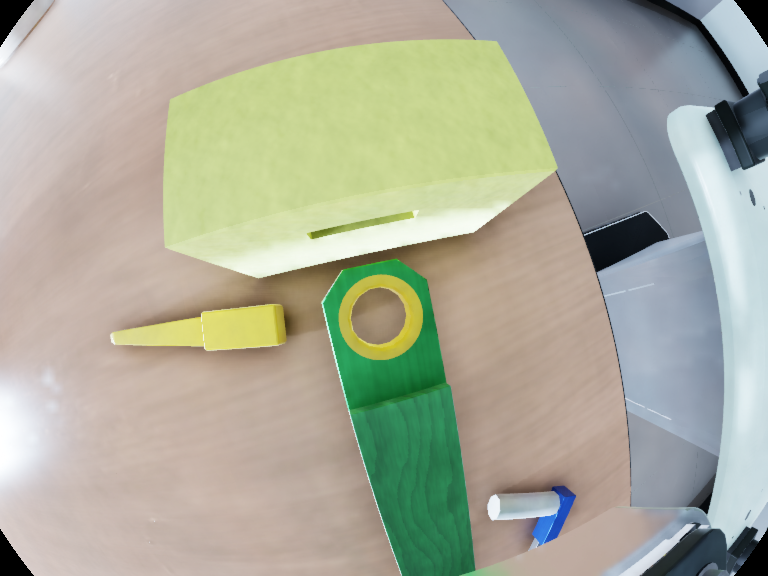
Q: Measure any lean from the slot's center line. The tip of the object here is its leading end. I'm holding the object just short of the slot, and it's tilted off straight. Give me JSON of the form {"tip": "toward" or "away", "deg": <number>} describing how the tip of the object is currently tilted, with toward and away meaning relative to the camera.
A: {"tip": "toward", "deg": 6}
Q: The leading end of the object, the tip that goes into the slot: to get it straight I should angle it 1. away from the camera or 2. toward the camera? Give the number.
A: 1
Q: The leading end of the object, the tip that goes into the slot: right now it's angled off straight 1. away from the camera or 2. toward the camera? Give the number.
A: 2
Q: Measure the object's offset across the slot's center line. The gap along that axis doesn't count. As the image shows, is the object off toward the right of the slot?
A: No
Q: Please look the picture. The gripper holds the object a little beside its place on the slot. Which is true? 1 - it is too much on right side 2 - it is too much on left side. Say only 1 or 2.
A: 2
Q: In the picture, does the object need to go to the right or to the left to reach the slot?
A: It needs to go to the right.
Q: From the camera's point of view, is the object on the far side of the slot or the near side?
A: The far side
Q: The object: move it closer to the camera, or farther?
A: Closer
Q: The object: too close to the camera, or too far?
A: Too far
